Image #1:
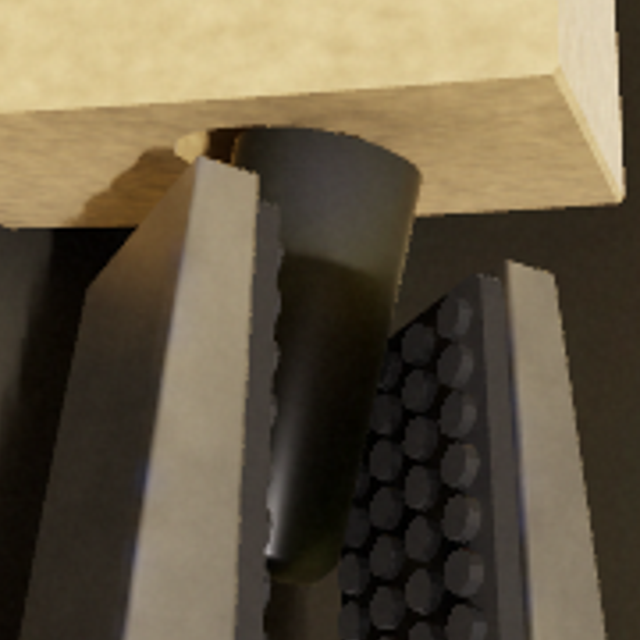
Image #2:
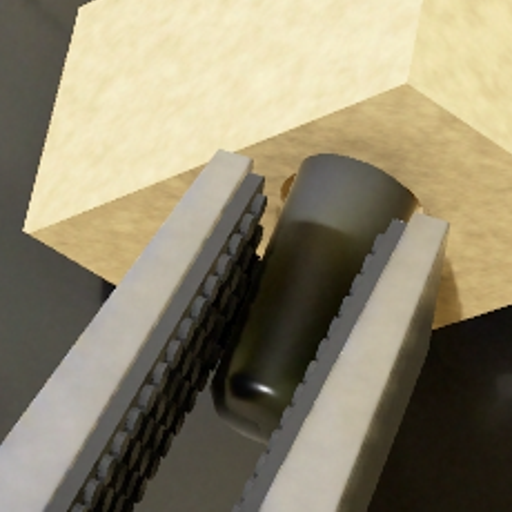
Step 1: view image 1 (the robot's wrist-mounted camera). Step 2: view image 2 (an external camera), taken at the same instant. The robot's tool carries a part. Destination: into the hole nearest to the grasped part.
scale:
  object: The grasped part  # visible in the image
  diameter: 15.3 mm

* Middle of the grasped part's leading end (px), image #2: [357, 189]
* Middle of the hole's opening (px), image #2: [351, 203]
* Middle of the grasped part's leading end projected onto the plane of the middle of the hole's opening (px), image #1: [329, 136]
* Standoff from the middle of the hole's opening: 2.1 mm
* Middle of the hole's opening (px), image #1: [278, 153]
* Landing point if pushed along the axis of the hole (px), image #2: [360, 174]
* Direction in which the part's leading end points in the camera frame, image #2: [0.36, -0.80, 0.47]
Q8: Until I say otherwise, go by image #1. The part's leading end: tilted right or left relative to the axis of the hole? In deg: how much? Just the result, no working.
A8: Right, 11°
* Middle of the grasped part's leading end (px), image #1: [328, 161]
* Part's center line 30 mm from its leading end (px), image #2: [268, 398]
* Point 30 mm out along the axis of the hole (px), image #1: [271, 506]
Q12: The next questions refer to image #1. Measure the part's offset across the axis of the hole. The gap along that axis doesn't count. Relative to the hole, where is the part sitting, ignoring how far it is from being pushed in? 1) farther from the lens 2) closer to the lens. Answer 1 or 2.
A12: 2
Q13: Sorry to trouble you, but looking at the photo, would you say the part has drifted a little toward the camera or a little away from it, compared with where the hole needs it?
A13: toward
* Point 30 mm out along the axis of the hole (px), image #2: [311, 417]
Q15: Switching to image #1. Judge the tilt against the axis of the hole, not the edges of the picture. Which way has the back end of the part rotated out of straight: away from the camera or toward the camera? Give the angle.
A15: Toward the camera, 4°
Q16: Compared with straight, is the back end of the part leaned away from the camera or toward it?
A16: Toward the camera
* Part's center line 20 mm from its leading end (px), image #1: [277, 403]
